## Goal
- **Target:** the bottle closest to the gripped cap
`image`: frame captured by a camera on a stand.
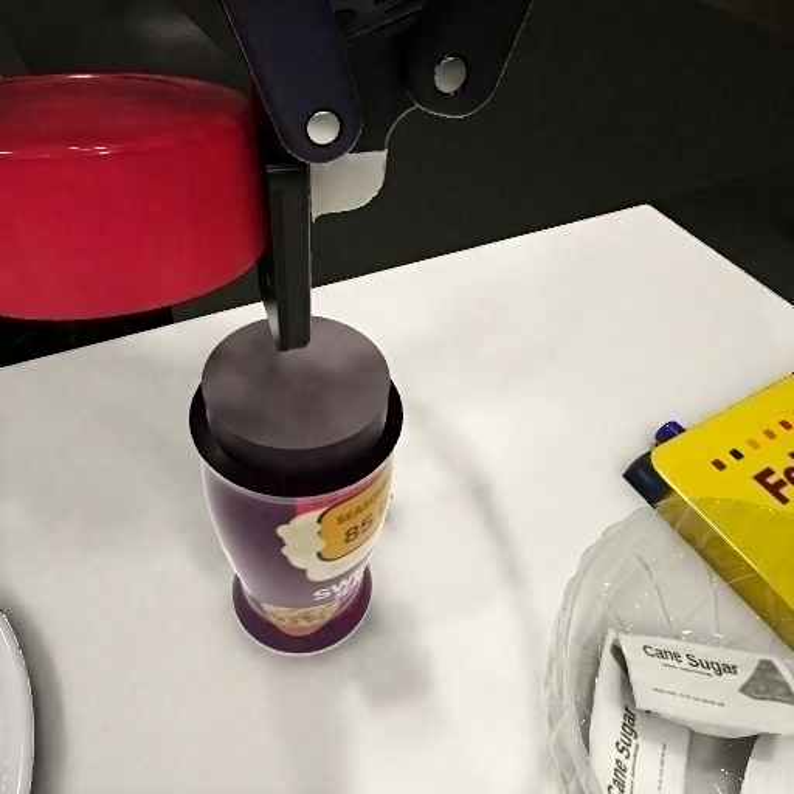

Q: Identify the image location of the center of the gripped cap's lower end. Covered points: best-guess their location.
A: (112, 245)
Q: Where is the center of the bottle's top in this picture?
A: (297, 375)
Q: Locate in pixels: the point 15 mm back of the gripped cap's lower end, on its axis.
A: (88, 150)
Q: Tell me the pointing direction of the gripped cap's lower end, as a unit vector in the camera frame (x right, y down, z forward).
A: [-0.04, 0.80, 0.60]
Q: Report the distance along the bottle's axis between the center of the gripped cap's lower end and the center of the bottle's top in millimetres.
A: 38.9 mm
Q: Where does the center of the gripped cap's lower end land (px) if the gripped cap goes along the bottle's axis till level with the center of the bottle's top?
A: (156, 403)
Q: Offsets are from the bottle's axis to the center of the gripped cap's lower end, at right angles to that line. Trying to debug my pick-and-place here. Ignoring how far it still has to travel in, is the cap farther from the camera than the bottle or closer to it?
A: Closer
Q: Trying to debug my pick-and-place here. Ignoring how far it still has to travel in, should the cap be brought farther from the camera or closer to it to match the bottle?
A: Farther
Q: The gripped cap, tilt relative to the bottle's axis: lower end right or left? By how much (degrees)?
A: 0°
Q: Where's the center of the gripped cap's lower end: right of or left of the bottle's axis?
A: Left
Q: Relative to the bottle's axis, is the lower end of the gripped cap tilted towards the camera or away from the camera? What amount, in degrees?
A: 11° towards
